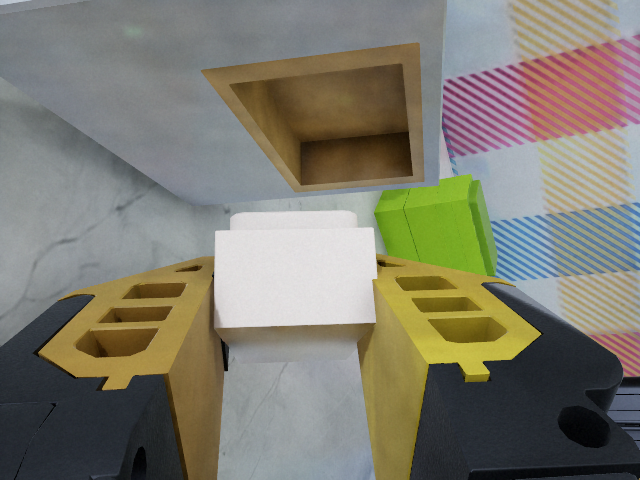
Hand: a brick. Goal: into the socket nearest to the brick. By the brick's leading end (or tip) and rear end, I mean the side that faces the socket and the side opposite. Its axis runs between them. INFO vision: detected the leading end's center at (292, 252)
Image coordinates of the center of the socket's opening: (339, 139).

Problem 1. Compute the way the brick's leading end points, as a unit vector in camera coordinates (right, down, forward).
[-0.04, -0.95, 0.31]
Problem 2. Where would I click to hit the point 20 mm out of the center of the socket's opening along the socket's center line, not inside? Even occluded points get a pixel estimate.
(342, 216)
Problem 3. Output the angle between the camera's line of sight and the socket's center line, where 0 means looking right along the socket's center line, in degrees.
67 degrees
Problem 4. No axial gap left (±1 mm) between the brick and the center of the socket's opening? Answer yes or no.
No
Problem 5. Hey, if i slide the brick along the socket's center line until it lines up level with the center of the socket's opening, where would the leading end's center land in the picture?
(290, 152)
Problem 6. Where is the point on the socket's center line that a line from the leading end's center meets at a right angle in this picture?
(343, 243)
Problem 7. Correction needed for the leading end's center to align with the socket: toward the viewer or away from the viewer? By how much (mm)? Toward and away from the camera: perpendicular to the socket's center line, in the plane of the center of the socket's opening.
Toward, 8 mm
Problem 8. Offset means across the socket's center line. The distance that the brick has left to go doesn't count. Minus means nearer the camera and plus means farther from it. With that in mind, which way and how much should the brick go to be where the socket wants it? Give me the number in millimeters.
-8 mm
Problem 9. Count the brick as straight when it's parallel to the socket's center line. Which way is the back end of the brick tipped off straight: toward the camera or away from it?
The back end is tipped toward the camera.
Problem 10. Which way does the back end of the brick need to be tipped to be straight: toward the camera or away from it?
The back end needs to be tipped away from the camera.
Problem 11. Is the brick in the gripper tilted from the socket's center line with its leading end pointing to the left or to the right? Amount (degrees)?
Left, 1 degree
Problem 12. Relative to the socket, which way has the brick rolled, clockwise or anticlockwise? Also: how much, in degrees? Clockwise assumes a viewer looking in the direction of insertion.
Clockwise, 14 degrees
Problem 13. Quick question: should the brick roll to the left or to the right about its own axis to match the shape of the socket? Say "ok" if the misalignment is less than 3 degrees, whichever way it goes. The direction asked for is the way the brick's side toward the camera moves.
Left
